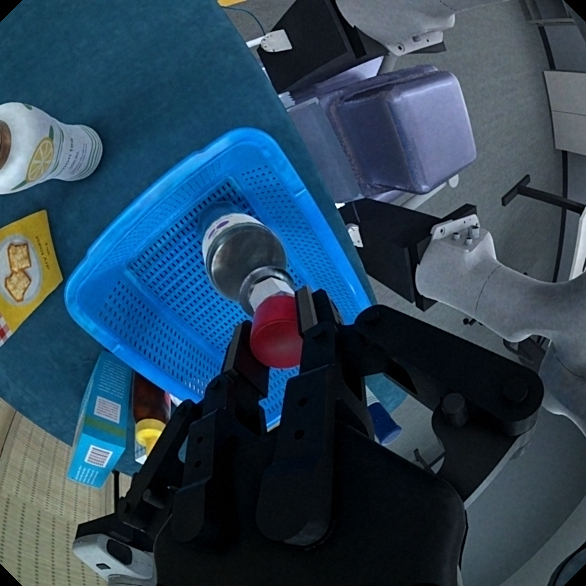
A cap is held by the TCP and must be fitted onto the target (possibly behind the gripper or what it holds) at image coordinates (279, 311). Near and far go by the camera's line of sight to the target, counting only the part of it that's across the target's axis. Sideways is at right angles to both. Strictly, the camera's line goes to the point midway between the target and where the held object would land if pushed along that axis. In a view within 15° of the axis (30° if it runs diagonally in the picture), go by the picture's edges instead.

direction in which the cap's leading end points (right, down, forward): [-0.04, -0.45, 0.89]
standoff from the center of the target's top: 5.2 mm
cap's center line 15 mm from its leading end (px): (282, 338)
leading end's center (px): (282, 321)
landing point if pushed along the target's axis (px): (279, 316)
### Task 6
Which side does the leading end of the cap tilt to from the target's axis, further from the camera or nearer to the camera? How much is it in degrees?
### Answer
further, 9°
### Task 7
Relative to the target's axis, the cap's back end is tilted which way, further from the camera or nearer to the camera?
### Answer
nearer
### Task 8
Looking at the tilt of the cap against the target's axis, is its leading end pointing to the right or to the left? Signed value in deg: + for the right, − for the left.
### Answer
17
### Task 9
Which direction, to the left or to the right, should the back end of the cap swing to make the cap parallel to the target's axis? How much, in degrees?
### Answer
right, 17°
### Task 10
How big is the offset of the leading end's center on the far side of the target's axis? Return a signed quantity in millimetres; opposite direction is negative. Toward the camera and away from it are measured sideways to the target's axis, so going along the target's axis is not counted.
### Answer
1.9
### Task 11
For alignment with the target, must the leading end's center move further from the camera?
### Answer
no
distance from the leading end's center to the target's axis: 2.5 mm
